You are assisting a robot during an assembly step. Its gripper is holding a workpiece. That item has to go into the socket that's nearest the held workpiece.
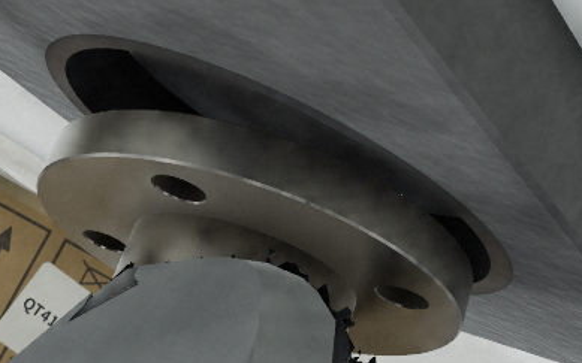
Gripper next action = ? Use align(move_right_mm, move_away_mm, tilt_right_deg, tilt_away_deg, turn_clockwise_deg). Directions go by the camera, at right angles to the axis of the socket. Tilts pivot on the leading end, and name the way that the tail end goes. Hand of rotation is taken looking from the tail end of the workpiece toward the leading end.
align(-1.3, 1.2, -6, 8, 0)
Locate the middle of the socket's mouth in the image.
[271, 177]
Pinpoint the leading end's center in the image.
[259, 224]
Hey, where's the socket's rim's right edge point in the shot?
[479, 281]
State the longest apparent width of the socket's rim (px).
472
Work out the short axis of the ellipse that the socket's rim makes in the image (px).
119
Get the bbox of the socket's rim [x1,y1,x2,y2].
[65, 49, 490, 285]
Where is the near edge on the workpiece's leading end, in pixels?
[297, 141]
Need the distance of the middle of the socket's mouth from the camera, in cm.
14.6 cm
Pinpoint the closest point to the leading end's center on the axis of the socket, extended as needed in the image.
[249, 221]
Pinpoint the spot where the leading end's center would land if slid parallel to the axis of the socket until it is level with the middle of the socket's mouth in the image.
[281, 179]
